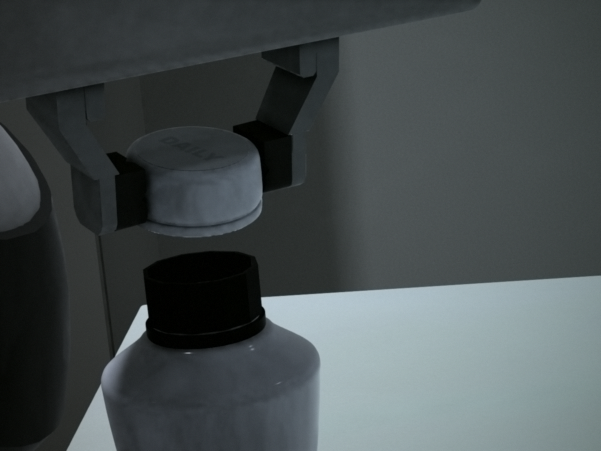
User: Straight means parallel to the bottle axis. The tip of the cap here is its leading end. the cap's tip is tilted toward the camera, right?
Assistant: no

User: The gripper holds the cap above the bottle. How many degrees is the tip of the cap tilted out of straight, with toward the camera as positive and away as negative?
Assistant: -12°

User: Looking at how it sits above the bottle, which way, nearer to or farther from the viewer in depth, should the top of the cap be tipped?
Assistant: Away from the viewer

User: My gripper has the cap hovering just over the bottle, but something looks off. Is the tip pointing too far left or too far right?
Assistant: Too far left.

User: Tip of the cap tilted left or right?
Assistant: Left

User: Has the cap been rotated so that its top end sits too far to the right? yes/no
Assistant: yes
